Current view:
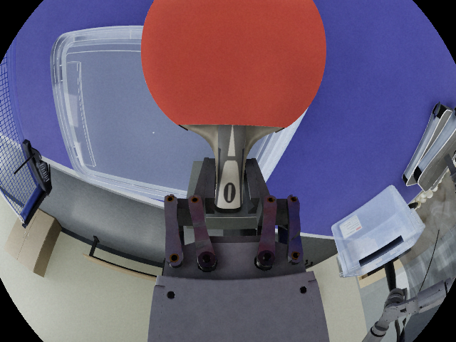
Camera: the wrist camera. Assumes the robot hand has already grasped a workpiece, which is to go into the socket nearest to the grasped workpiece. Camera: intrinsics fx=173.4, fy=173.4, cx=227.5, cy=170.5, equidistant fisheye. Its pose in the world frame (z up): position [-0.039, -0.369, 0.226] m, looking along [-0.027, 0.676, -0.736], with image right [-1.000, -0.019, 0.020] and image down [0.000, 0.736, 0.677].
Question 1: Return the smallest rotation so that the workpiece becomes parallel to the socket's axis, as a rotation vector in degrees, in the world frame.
[-7, 0, 1]

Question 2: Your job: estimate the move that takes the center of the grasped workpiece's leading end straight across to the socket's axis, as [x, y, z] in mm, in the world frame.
[0.7, 0.0, 3.1]

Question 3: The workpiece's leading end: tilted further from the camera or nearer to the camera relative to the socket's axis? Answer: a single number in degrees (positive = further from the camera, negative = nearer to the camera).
-7

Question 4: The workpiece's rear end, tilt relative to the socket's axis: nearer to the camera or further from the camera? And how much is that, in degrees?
7 deg further

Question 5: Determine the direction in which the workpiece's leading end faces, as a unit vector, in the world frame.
[0.02, 0.99, 0.12]

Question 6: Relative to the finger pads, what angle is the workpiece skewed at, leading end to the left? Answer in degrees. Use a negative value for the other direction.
0

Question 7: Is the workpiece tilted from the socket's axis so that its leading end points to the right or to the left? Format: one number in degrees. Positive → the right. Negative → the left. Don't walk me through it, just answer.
-1

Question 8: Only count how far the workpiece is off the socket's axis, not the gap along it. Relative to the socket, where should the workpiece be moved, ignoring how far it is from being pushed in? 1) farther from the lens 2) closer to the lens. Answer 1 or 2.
2

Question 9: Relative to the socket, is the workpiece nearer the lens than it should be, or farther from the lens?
Farther
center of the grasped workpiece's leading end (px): (228, 202)
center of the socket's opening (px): (227, 205)
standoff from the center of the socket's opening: 2.2 mm
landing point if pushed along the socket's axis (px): (228, 203)
